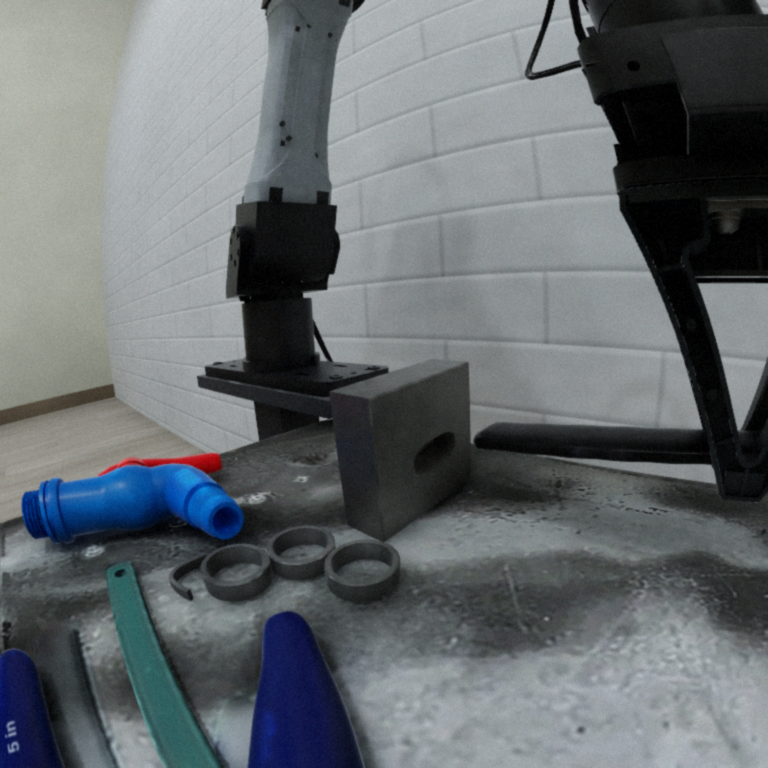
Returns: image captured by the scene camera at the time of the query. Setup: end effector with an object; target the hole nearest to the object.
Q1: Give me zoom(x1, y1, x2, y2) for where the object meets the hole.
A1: zoom(330, 210, 700, 580)
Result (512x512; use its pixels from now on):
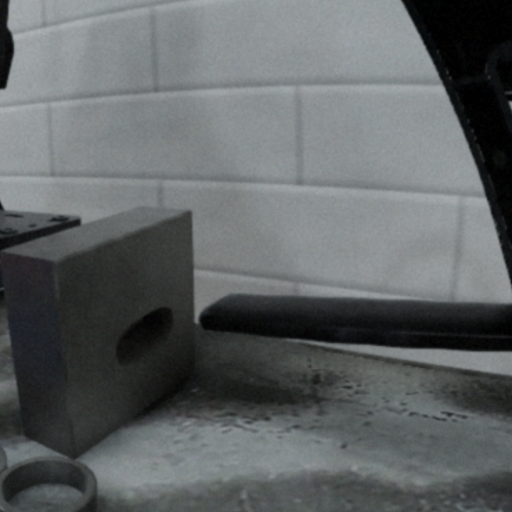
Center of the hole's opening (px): [146, 335]
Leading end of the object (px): [211, 310]
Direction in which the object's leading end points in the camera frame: [-0.74, 0.00, 0.68]
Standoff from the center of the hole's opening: 15 mm
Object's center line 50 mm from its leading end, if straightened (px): [402, 345]
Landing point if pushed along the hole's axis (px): [164, 300]
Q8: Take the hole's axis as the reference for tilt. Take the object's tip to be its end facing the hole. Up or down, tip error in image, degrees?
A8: Down 6°
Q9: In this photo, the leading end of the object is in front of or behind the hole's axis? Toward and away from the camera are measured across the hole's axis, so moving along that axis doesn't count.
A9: Behind
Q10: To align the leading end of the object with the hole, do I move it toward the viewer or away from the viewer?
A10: Toward
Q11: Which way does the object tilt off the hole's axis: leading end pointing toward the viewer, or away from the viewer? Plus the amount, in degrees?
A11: Away, 1 deg
